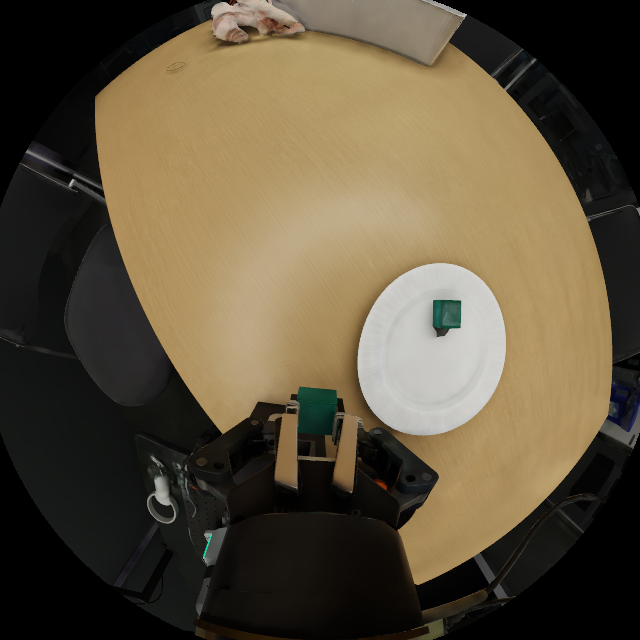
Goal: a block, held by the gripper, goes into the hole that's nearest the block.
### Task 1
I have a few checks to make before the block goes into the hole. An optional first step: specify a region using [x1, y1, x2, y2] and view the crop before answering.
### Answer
[250, 360, 380, 490]
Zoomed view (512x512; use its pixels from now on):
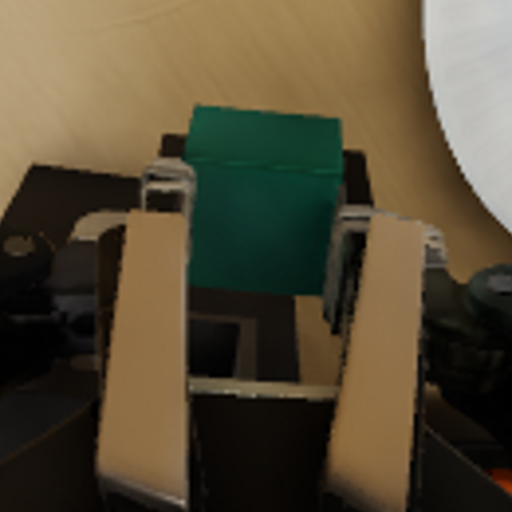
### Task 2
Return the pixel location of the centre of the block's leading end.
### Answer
(252, 260)
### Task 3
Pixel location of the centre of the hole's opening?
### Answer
(168, 343)
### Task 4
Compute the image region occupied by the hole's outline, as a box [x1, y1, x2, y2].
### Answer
[90, 308, 240, 379]
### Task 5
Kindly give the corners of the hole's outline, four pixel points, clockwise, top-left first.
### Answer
(104, 308), (240, 323), (238, 379), (90, 362)
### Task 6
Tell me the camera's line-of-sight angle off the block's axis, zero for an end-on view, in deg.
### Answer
50°
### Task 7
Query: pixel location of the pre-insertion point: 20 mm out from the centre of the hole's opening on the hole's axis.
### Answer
(174, 273)
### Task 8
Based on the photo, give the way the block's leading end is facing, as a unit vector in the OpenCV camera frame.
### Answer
[-0.09, 0.97, 0.24]
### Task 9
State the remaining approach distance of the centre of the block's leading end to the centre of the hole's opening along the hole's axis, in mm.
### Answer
24 mm
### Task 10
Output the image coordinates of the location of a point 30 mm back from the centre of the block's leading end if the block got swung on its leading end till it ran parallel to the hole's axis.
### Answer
(266, 141)
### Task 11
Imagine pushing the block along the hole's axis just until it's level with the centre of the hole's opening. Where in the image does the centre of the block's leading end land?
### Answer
(242, 344)
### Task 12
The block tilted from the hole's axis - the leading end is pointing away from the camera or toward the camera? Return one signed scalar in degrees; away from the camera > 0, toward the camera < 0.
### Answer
10
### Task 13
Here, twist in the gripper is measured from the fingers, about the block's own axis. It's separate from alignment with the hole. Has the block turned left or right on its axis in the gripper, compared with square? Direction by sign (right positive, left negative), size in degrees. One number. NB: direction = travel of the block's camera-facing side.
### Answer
-2
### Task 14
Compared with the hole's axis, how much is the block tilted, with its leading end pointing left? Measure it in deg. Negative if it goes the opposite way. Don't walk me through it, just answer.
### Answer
-1
